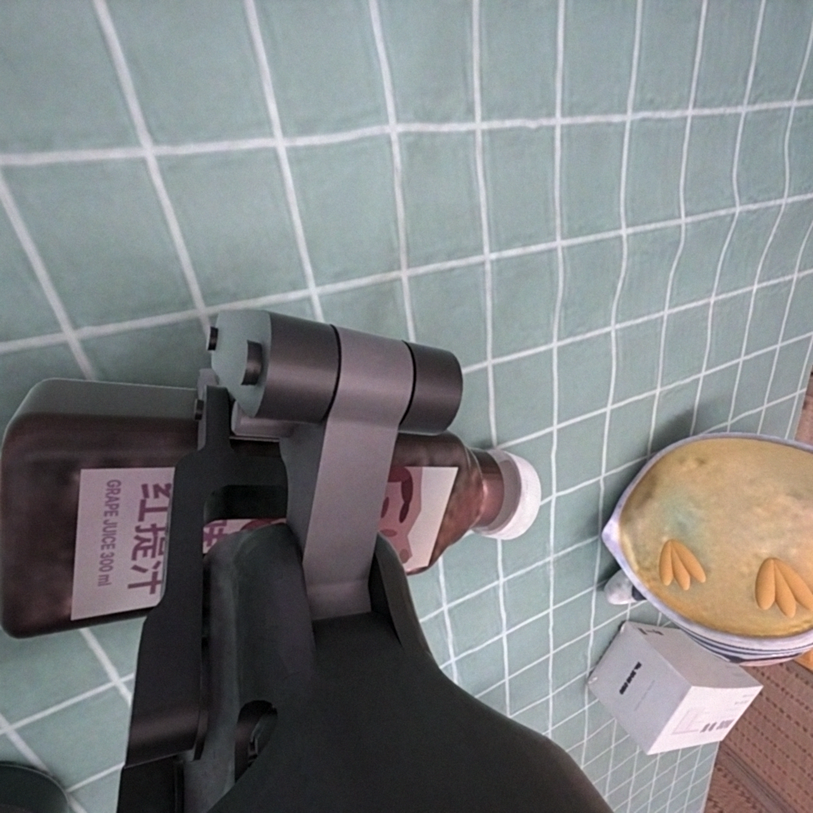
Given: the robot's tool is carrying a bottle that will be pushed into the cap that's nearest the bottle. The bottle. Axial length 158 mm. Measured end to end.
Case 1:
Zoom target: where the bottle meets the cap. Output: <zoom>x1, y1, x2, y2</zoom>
<zoom>370, 410, 580, 620</zoom>
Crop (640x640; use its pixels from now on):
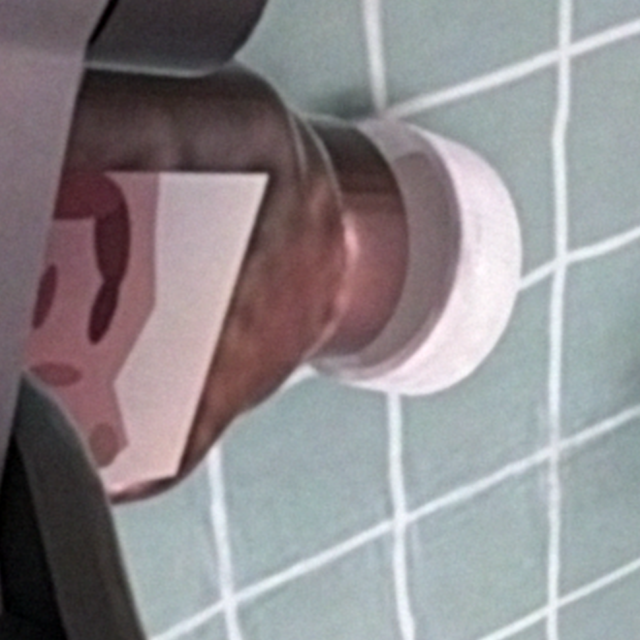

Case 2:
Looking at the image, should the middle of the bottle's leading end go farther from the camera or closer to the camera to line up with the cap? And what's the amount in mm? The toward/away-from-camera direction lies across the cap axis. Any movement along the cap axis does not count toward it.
0 mm

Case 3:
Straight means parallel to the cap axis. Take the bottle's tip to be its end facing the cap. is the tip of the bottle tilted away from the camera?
yes

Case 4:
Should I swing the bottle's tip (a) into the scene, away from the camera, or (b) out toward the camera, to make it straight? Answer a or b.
b

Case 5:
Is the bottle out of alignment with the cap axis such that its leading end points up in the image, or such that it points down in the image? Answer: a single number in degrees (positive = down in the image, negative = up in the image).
-13

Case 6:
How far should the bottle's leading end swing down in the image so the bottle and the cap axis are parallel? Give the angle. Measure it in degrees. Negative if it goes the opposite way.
13

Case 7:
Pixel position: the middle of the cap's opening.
[359, 247]

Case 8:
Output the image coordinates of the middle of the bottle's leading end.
[321, 236]

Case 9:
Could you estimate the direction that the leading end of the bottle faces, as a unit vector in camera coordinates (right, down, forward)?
[0.83, 0.08, 0.56]

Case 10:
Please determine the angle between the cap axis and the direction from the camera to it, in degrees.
47

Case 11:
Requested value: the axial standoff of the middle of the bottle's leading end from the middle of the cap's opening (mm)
8

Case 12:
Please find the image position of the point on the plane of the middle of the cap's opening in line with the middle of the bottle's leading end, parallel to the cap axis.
[360, 247]
